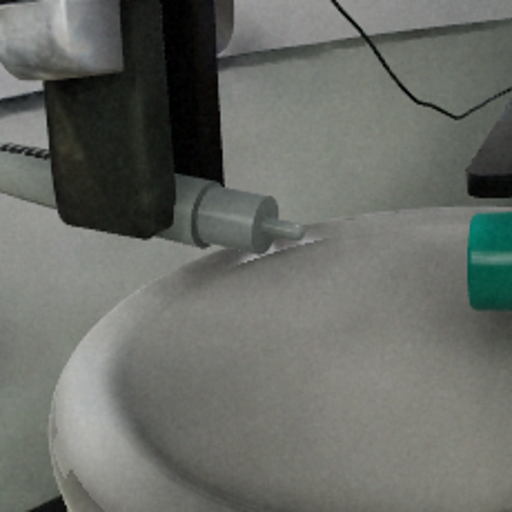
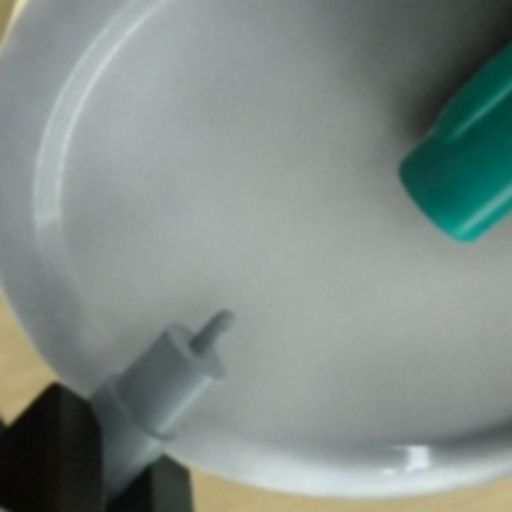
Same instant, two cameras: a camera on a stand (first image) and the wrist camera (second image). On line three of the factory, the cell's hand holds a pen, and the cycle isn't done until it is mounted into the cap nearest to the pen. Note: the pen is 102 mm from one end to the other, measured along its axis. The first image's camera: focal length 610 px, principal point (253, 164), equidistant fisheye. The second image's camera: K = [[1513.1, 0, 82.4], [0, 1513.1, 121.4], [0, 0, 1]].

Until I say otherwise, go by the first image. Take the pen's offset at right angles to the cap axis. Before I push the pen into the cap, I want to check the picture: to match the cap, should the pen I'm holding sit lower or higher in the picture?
lower

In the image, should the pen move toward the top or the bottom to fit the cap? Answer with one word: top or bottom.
bottom

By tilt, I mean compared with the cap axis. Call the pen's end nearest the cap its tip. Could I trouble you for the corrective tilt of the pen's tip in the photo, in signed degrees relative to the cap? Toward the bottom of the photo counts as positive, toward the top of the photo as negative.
-11°

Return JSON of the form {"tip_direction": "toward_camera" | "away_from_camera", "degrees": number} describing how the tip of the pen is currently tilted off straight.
{"tip_direction": "away_from_camera", "degrees": 3}

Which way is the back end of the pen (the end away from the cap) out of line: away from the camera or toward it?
Toward it

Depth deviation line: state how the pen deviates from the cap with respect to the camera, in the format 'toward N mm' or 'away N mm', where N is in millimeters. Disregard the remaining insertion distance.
away 6.5 mm
